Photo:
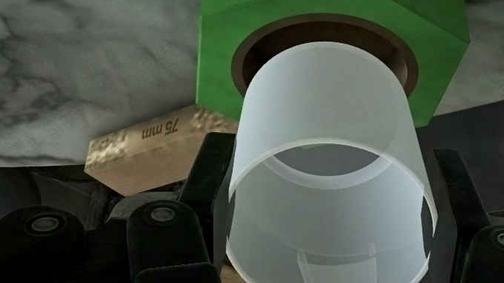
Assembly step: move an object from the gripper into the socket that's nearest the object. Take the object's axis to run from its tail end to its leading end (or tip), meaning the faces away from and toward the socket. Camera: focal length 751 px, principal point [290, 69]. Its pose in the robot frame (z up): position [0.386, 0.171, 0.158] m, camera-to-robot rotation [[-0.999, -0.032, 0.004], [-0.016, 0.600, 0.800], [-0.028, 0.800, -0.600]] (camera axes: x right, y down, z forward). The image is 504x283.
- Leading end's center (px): [325, 114]
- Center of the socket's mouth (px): [324, 76]
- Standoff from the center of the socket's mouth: 12.8 mm
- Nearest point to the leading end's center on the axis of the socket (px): [324, 114]
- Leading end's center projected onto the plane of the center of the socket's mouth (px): [325, 76]
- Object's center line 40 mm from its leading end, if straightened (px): [325, 256]
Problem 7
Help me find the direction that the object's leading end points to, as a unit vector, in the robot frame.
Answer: [-0.02, 0.43, -0.90]
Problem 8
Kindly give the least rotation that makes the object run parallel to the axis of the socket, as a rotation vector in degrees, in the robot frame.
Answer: [-26, -1, 0]
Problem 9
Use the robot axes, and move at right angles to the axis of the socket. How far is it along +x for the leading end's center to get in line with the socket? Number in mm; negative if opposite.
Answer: 0.4
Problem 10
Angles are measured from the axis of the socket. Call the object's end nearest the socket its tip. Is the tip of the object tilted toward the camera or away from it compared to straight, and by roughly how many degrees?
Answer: Away from the camera, 26°
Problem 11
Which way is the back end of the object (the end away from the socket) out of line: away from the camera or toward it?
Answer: Toward it
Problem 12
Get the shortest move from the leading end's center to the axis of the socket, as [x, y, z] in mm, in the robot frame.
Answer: [0.4, 0.0, 0.0]
